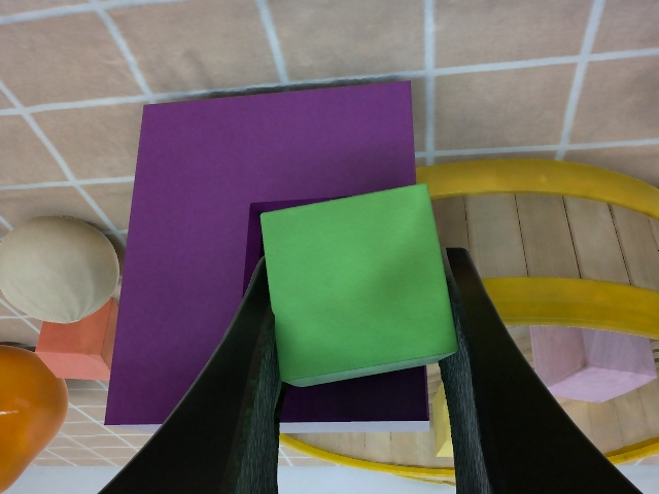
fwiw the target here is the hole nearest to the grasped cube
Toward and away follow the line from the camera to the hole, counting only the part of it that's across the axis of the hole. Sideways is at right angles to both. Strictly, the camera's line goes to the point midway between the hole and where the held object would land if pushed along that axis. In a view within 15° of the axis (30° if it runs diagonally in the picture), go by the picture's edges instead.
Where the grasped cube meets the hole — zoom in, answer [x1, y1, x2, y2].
[130, 94, 530, 494]
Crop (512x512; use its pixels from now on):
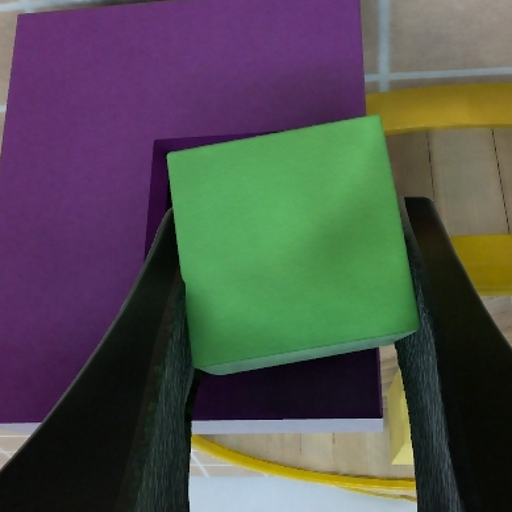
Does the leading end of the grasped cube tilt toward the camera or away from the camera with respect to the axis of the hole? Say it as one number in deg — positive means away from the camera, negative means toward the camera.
8
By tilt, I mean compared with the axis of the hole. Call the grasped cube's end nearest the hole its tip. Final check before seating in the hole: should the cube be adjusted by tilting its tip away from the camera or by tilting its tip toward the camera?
It should be adjusted by tilting its tip 8° toward the camera.
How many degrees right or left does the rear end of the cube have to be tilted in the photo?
2° left.
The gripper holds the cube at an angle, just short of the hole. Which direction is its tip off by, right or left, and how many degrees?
Left, 2 degrees
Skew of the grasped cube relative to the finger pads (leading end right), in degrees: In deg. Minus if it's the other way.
-1
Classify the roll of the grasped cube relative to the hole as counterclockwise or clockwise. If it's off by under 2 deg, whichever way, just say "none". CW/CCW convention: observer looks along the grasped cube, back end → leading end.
Counterclockwise
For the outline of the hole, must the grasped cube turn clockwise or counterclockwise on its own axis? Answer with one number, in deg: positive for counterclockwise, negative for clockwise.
-9
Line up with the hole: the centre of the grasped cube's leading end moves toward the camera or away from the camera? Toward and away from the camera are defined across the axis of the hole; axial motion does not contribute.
Away
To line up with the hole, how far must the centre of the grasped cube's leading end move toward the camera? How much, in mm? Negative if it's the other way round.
-20
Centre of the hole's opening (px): [231, 211]
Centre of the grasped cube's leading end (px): [294, 271]
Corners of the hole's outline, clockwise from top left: [149, 139], [317, 128], [322, 291], [141, 298]
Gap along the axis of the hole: 6 mm
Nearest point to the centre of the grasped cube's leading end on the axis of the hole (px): [225, 201]
